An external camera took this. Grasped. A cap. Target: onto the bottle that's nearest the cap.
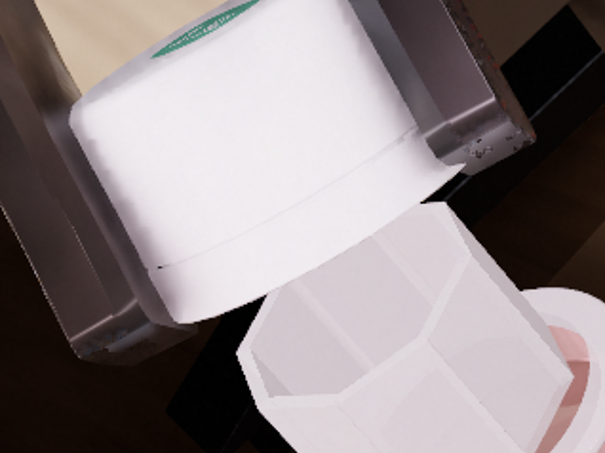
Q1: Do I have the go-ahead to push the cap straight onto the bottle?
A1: Not yet. Tilt the cap's tail end 10.8 deg left and 21.9 deg closer to the camera, pivoting on its bottom. Shift the cap 2.4 mm left. Then guide it straight on.
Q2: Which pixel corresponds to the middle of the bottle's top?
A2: (351, 305)
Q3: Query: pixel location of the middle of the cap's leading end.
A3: (325, 235)
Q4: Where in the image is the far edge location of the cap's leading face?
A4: (295, 220)
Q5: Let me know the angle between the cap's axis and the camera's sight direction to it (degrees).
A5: 80.4
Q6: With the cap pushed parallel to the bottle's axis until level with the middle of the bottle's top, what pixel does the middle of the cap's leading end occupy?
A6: (370, 286)
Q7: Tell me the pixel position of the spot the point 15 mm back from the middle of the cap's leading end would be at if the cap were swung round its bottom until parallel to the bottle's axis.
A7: (230, 126)
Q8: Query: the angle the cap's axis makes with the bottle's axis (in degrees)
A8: 24.3
